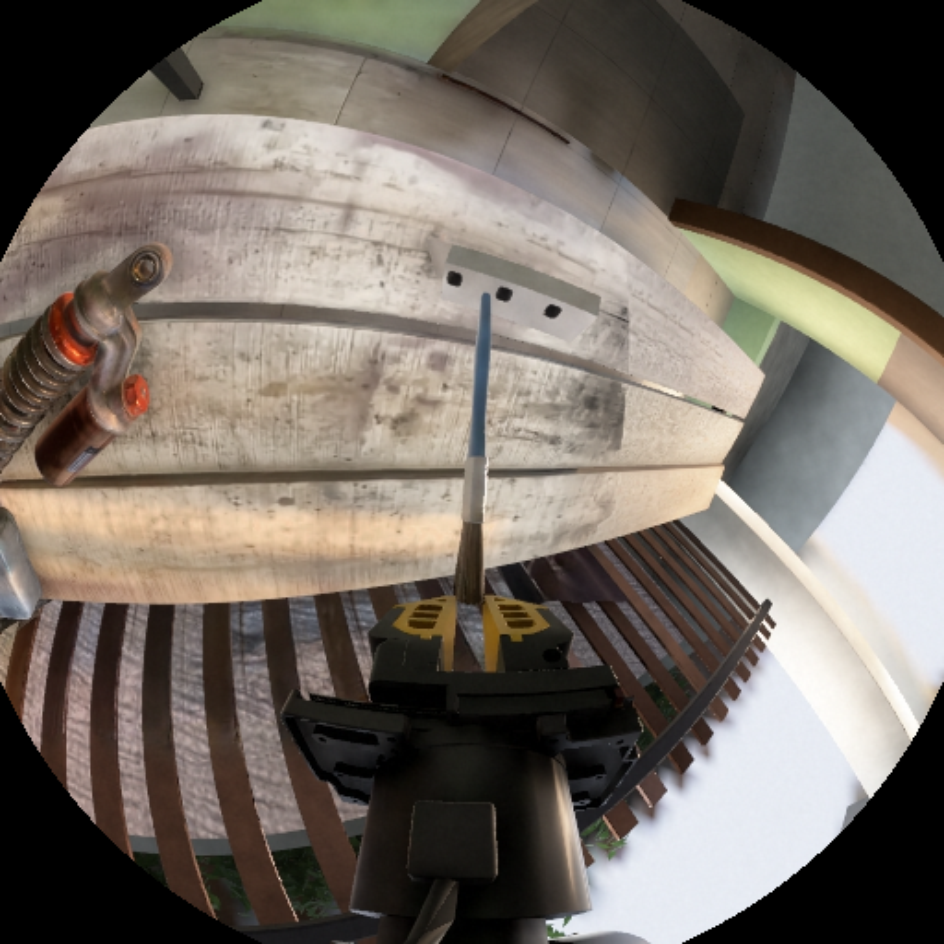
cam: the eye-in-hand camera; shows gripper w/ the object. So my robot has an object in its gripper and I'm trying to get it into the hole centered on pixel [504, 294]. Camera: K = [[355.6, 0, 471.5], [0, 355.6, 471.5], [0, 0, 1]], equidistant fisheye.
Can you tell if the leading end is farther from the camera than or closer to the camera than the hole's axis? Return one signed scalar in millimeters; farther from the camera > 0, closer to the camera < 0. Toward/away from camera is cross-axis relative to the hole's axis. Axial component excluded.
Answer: -10
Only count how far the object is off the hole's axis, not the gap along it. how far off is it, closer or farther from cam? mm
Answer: closer, 10 mm
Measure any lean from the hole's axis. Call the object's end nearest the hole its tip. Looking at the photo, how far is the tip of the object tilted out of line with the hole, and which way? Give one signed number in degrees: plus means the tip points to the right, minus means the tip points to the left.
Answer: -12°
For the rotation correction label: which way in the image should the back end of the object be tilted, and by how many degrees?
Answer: Left, 12°
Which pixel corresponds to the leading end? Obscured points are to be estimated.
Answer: [486, 292]
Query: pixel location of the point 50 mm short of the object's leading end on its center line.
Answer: [481, 366]
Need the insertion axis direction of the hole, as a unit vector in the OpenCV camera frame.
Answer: [0.27, -0.96, 0.10]
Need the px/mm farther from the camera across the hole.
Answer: 0.8
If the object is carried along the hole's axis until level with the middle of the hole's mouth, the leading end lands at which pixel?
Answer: [490, 280]
